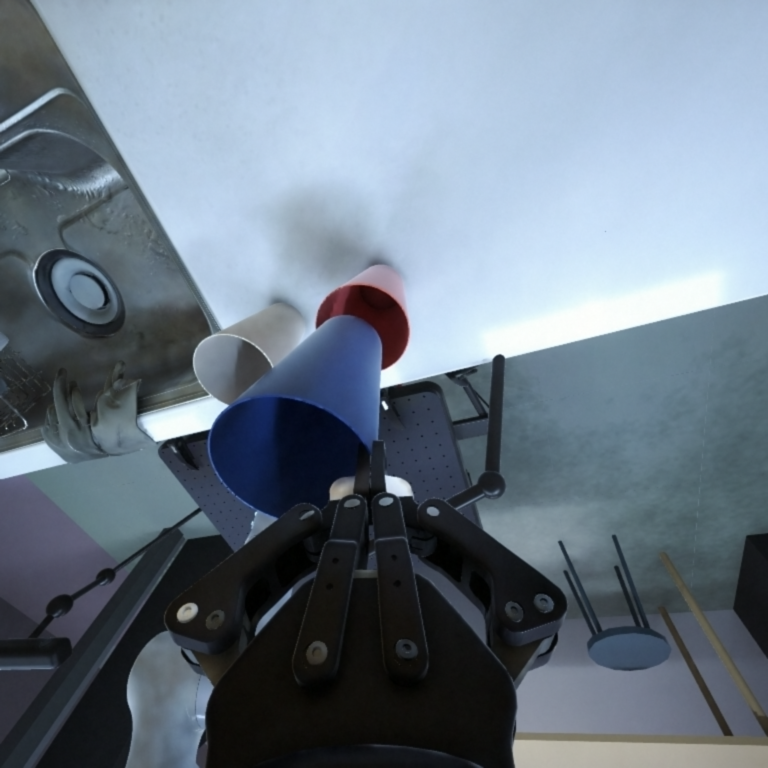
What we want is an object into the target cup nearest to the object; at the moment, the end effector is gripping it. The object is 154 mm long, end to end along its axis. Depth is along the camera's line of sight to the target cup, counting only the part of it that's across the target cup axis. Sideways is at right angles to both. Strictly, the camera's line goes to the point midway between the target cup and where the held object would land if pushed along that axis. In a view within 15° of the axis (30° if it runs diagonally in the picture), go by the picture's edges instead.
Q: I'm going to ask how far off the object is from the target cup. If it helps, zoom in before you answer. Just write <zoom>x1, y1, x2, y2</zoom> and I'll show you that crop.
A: <zoom>170, 210, 510, 550</zoom>
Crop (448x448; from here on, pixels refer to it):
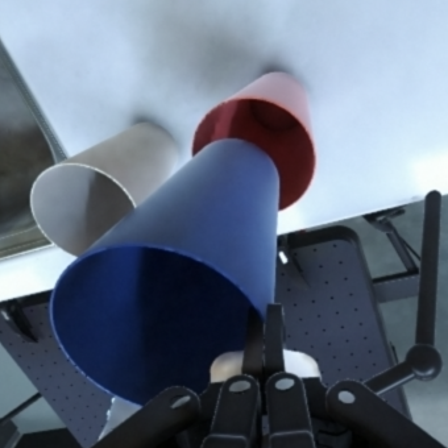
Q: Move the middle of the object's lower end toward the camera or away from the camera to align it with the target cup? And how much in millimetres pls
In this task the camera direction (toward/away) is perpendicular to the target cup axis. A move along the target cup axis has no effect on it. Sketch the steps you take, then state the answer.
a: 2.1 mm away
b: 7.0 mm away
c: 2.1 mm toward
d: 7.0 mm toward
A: Leading end at (235, 179), target cup at (253, 159)
Gap along the axis ≈ 26.1 mm
Pushed straight in, it lands at (242, 164)
Its miss has a component of 8.8 px away from the camera
Scale that way ≈ 1.26 px/mm
Offset = 8.8 / 1.26 = 7.0 mm
So: d
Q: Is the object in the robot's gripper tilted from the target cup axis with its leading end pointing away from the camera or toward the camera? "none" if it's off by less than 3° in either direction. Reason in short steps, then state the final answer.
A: If it were straight, the object would be seen about 27° from end-on
It's seen about 27° from end-on
Its back end leans 27 - 27 = 0°
So: none
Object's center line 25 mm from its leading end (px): (228, 195)
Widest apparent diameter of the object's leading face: 88 px
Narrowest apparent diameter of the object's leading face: 77 px
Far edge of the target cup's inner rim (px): (230, 208)
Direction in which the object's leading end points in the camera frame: [0.12, -0.51, 0.85]
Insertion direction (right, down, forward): [0.11, -0.50, 0.86]
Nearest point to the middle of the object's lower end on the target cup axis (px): (246, 174)
